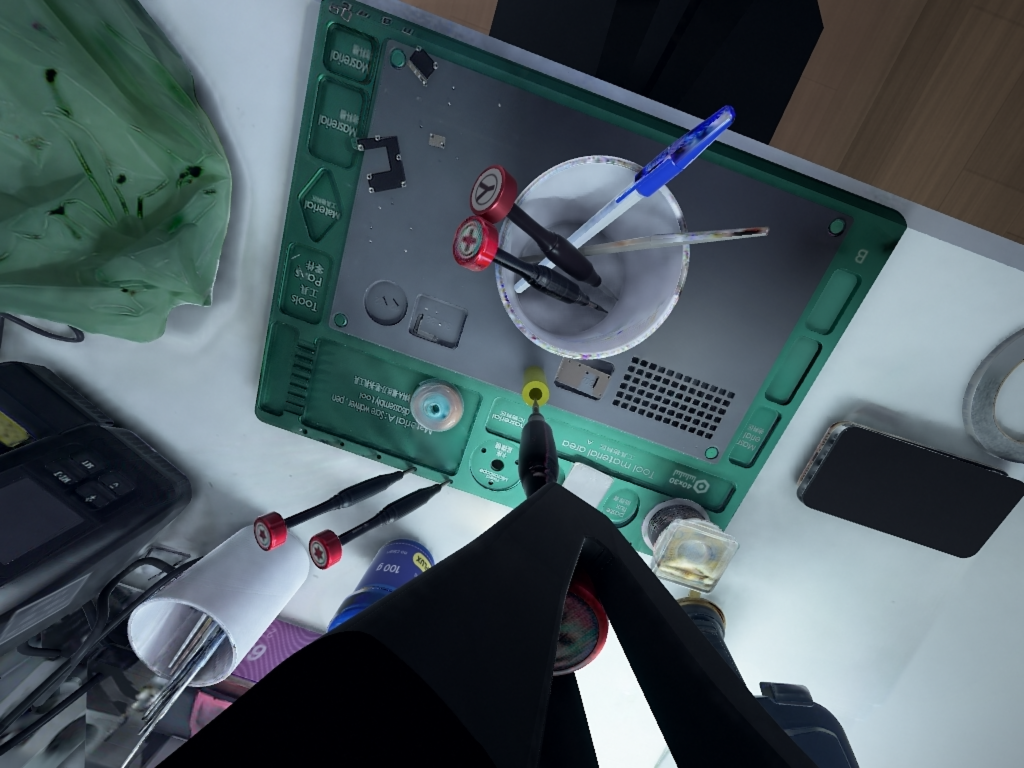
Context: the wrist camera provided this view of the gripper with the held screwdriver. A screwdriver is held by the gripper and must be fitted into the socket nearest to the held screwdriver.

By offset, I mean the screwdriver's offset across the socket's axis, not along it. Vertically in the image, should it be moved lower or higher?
Lower
